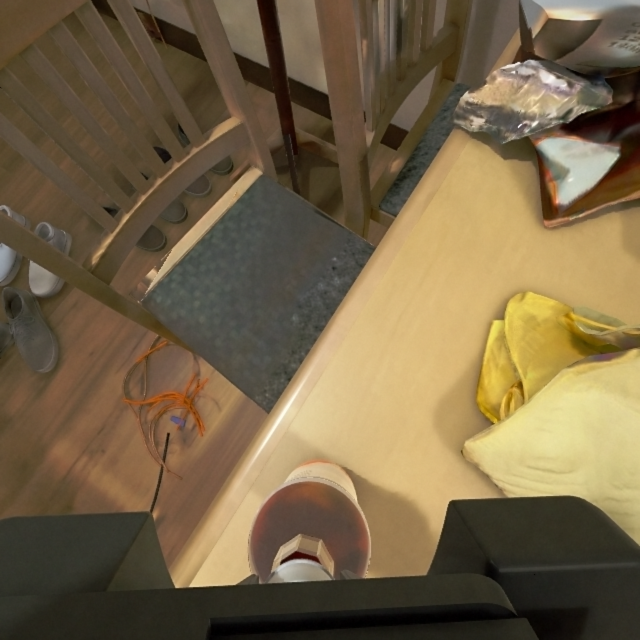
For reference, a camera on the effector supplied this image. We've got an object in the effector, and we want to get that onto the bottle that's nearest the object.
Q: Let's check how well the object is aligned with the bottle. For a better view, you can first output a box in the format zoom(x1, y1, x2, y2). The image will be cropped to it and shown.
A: zoom(220, 470, 390, 640)
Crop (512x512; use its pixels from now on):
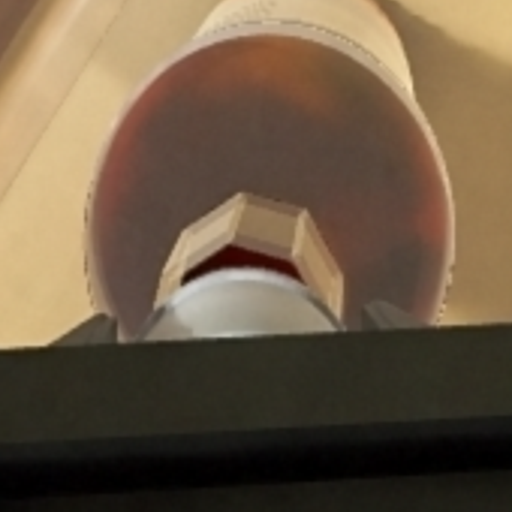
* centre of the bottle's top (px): (240, 342)
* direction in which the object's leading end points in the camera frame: [-0.05, 0.32, 0.95]
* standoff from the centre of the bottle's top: 4 mm
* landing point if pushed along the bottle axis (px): (243, 401)

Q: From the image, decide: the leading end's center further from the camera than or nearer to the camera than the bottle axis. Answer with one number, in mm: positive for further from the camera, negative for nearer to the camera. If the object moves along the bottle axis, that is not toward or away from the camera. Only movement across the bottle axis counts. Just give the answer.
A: 6

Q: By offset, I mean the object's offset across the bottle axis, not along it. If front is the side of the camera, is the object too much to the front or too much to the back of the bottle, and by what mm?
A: Too much to the back, 6 mm.

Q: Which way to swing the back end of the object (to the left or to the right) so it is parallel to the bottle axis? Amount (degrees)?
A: 5° left

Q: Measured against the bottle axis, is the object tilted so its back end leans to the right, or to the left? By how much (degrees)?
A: 5° right

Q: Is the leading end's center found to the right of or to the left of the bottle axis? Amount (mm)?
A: 2 mm right

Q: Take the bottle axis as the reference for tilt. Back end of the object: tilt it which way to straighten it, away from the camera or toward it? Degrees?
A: Away from the camera, 3°

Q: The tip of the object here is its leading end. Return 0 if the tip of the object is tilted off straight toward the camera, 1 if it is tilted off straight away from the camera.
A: 1
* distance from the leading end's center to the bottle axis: 6 mm
